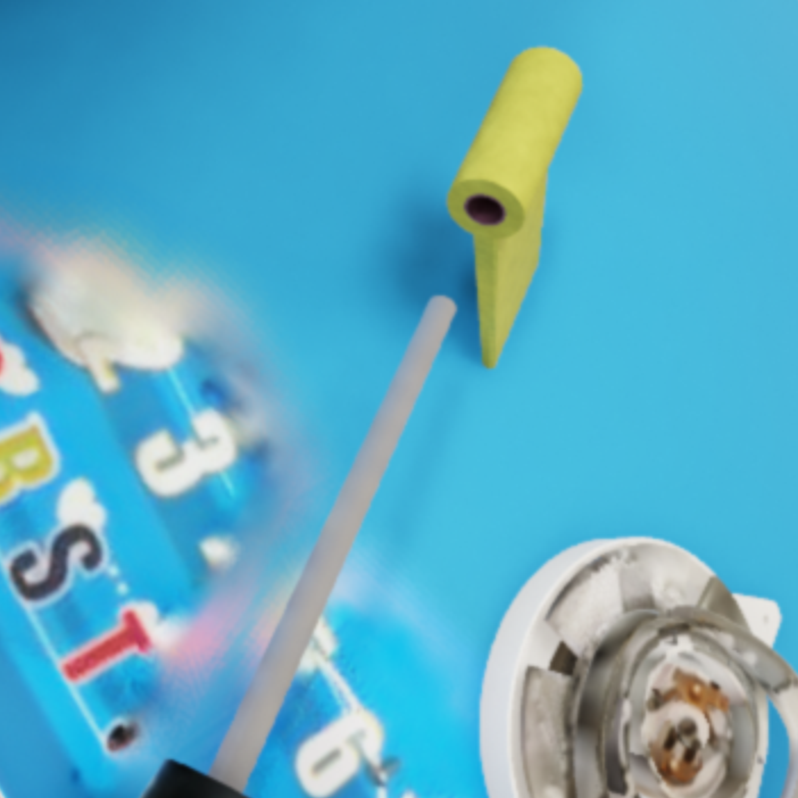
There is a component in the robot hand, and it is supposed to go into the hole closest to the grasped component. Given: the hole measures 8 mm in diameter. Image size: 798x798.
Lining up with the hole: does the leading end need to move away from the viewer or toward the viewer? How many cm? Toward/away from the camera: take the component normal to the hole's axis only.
Toward, 0.6 cm

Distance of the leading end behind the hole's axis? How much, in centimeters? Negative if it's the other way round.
0.6

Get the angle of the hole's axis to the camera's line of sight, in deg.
50 degrees

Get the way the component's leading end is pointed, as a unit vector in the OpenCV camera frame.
[0.39, -0.80, 0.46]

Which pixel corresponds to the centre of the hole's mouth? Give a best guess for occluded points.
x=484, y=210

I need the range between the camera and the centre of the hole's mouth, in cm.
18.3 cm

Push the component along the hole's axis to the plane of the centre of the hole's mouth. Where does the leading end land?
x=479, y=226

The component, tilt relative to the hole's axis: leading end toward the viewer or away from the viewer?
Away

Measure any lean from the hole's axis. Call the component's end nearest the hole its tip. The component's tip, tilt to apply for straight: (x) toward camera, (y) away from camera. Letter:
x

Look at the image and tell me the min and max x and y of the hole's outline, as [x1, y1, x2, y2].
[467, 196, 502, 223]

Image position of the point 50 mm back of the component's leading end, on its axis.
x=358, y=492
